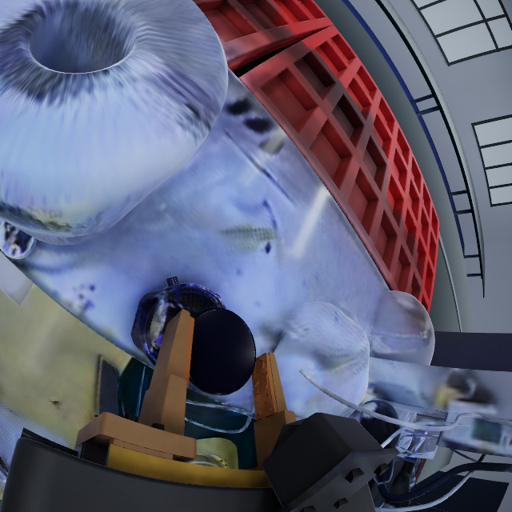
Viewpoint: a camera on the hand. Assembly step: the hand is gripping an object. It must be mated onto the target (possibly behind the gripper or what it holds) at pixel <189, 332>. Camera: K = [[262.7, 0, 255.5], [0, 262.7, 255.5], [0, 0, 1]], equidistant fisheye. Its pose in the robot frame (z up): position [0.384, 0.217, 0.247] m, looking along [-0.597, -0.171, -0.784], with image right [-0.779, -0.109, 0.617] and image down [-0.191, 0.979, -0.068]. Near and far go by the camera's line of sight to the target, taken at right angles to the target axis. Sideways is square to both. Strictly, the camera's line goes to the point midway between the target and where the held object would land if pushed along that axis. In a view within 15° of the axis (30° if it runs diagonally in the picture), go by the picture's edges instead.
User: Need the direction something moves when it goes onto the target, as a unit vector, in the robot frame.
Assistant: [0.00, 0.00, -1.00]
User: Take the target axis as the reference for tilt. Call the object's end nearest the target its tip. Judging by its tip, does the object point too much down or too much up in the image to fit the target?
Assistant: down
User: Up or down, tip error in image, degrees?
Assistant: Down 16.1°
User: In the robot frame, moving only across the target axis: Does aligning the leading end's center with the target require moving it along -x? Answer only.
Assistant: No
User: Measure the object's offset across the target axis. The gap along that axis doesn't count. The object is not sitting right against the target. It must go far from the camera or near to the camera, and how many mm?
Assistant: Near to the camera, by 15.8 mm.
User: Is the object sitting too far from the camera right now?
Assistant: Yes
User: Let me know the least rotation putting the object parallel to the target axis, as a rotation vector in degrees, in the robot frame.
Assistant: [-16, 2, 0]
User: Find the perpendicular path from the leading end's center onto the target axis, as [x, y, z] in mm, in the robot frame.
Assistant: [13.9, -7.9, 0.0]
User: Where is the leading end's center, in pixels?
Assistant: (219, 351)
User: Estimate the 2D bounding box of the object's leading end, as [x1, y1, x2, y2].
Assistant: [178, 308, 253, 395]
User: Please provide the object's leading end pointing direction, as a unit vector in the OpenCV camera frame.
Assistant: [-0.65, 0.33, 0.68]
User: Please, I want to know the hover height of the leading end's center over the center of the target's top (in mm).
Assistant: 7.8
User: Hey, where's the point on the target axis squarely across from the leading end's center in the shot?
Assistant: (195, 335)
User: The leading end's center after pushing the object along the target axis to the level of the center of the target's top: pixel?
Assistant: (211, 347)
